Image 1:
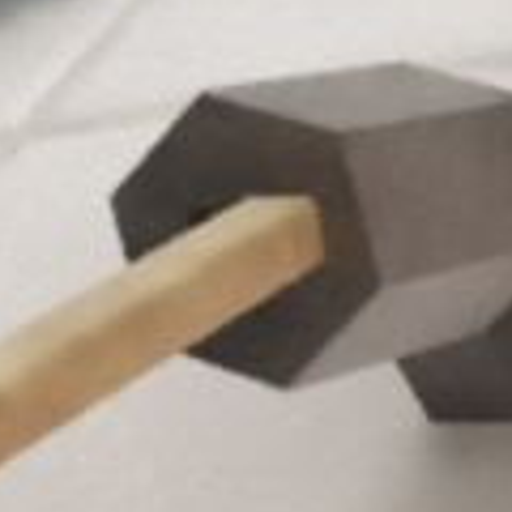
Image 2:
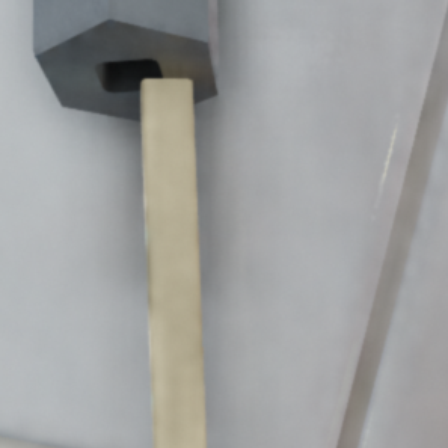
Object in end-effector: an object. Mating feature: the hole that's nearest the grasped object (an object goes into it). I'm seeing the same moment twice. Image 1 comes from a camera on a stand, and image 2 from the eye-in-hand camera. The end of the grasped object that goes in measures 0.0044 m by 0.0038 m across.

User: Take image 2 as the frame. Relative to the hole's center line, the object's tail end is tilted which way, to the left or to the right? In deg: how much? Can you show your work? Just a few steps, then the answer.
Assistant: Leading end at (166, 87)
20 mm back along its center line: (174, 317)
If it were straight, that would be at (169, 310)
The difference has a component of 5.9 px to the right
At about 11.76 px/mm, that's 5.9 / 11.76 = 0.5 mm
Its tail end leans asin(0.5 / 20) = 1° that way, so its leading end points to the left
Answer: right, 1°
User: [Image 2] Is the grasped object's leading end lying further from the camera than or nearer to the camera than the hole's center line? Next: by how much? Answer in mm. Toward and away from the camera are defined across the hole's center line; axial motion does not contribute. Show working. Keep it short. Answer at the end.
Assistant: Image 2: leading end at (166, 87), hole at (130, 76)
Image 1: leading end at (281, 231), hole at (241, 240)
Let g be the gap along the axis, d the offset away from image 2's camera, and s the offset to the right in image 2
s ≈ 3.1 mm
In image 2 it looks 0.8 mm out along the axis: 0.86 g + 0.5 d - 0.01 s = 0.8
In image 1 it looks 0.0 mm across the axis (down is positive): 0.99 d + 0.14 s = 0.0
Solving: g = 1.2 mm, d = -0.4 mm
Answer: nearer, 0.4 mm
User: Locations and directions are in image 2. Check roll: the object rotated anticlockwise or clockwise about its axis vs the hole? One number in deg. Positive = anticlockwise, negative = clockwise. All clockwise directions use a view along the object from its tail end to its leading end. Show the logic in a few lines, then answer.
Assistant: Across its leading end, its midline runs from (140, 86) to (191, 87)
Matched to the hole, that would run from (141, 89) to (191, 85)
So it's rolled about 13° clockwise
Answer: -13
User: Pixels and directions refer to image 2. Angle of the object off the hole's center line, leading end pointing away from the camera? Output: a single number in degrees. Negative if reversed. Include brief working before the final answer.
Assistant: If it were straight, the object would be seen about 60° from end-on
It's seen about 69° from end-on
Its tail end leans 69 - 60 = 9° further from the camera, so its leading end points nearer to the camera
Answer: -9
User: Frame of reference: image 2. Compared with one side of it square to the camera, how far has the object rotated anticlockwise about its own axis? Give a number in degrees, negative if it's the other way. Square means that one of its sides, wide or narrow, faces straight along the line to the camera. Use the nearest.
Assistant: -5
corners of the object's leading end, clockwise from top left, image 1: (238, 198), (315, 196), (325, 265), (248, 266)
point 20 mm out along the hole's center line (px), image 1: (50, 282)
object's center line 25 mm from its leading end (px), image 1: (62, 363)
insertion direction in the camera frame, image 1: [0.66, -0.05, 0.75]
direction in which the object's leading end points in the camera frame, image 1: [0.61, -0.19, 0.77]
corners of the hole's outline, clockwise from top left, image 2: (92, 63), (157, 58), (166, 88), (105, 93)
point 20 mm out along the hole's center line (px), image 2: (132, 297)
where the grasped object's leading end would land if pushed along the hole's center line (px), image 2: (165, 74)
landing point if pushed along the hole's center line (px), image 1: (292, 229)
